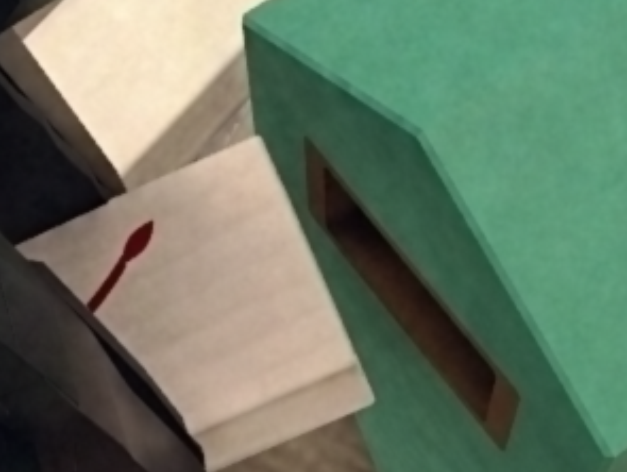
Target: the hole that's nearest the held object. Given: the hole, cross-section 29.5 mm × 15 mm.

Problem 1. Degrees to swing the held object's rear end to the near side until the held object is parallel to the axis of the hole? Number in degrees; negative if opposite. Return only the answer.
14
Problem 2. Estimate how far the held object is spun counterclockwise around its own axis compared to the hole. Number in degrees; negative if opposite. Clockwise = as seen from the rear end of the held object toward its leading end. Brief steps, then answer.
Across its leading end, its midline runs from [271, 159] to [367, 384]
Matched to the hole, that would run from [270, 157] to [368, 385]
So it's rolled about 2° counterclockwise
Final answer: 2
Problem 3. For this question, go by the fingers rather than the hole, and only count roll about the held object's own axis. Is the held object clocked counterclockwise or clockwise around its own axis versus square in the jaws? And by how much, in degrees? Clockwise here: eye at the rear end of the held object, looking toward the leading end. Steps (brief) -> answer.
Across its leading end, its midline runs from [271, 159] to [367, 384]
Square in the fingers, that would run from [277, 172] to [362, 373]
So it's rolled about 11° clockwise
Final answer: Clockwise, 11 deg
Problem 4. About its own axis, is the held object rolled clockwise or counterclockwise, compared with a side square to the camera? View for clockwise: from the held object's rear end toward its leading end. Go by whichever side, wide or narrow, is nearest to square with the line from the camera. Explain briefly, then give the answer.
Across its leading end, its midline runs from [271, 159] to [367, 384]
Square to the camera, that would run from [264, 144] to [371, 390]
So it's rolled about 25° counterclockwise
Final answer: Counterclockwise
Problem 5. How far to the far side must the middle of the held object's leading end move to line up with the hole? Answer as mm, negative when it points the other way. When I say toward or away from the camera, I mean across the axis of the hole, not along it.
-0.5
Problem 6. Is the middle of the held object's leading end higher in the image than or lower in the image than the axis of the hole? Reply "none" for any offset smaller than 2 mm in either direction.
Higher
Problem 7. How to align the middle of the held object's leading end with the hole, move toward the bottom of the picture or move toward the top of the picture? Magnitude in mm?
Down, 7.5 mm
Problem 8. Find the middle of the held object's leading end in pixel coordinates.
[318, 267]
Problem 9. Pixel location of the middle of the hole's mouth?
[404, 294]
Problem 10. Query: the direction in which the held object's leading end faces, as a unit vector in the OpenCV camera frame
[0.91, -0.40, -0.07]
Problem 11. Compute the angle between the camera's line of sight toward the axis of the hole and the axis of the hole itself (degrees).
74 deg
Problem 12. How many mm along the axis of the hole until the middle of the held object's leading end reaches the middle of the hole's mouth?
6.2 mm
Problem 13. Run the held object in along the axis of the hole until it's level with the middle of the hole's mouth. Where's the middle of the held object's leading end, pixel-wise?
[364, 237]
